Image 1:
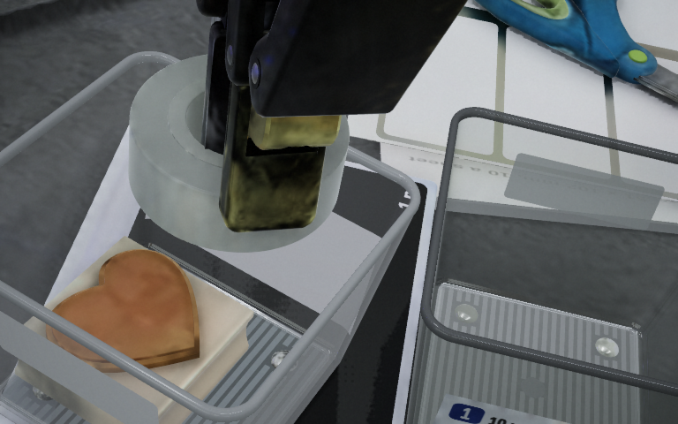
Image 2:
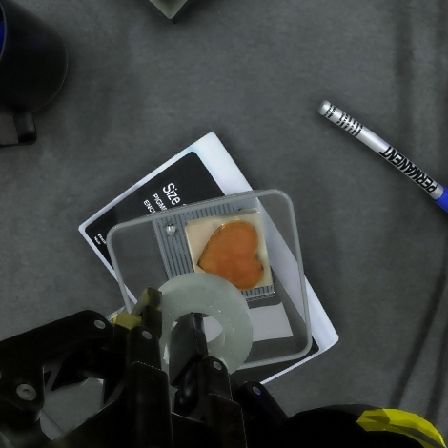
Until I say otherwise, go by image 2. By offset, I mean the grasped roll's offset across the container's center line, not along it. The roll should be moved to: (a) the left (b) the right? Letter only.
b
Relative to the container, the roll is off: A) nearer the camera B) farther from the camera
B
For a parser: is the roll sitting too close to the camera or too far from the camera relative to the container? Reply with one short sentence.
It is too far from the camera.
